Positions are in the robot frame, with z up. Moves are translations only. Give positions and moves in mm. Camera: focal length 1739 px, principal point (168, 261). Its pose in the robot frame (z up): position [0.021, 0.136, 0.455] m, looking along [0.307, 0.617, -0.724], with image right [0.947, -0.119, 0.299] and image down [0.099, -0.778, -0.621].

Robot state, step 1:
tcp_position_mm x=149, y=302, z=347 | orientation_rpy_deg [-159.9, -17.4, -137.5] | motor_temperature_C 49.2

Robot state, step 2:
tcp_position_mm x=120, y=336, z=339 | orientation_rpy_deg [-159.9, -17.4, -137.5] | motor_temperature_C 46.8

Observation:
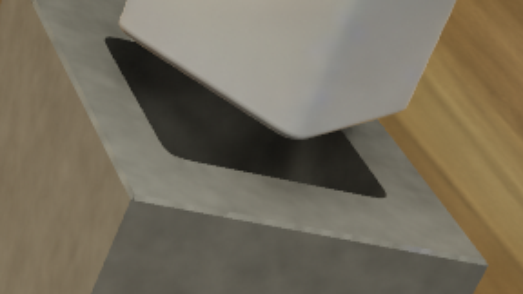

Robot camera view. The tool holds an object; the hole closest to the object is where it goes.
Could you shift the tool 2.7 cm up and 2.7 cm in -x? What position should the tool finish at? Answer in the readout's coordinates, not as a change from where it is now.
x=93, y=336, z=366
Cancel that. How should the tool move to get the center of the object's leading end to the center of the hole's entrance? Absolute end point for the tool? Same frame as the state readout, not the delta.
x=119, y=334, z=332
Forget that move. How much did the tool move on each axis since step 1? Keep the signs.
x=-29, y=34, z=-8
